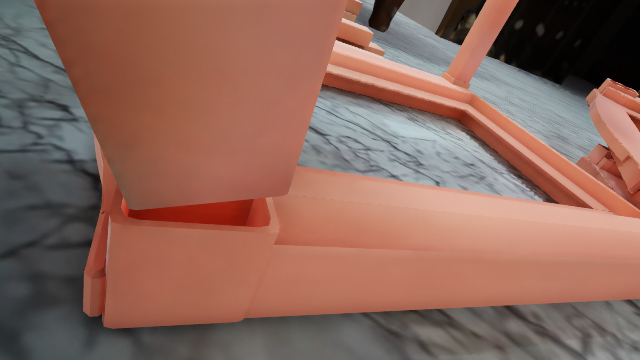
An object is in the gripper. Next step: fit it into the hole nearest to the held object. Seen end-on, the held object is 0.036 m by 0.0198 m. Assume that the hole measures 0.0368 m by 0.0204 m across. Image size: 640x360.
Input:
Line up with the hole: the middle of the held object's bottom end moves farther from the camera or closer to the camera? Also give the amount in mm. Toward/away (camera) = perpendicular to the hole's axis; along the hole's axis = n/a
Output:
farther, 3.3 mm
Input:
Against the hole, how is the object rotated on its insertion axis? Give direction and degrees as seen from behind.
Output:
Anticlockwise 3.6°
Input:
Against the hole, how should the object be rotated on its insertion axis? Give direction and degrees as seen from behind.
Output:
Clockwise 3.6°
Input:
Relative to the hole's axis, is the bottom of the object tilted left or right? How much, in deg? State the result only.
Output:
right, 8.5 degrees
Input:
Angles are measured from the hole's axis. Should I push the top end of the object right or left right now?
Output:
Right
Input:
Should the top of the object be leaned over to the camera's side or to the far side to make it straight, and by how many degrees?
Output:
To the far side, 23.3 degrees.
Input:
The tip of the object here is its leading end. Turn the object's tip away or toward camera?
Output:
toward
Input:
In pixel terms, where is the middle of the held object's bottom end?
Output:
(210, 166)
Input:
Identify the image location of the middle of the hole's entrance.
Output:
(201, 197)
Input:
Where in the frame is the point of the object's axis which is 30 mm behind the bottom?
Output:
(206, 70)
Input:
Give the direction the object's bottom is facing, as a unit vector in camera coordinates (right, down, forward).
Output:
[-0.23, 0.53, 0.82]
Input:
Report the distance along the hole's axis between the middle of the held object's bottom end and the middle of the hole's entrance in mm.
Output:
12.6 mm
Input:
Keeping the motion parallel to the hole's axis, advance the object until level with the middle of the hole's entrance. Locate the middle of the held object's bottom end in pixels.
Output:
(200, 206)
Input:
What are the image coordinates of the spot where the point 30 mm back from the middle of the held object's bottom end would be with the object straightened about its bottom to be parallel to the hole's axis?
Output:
(239, 45)
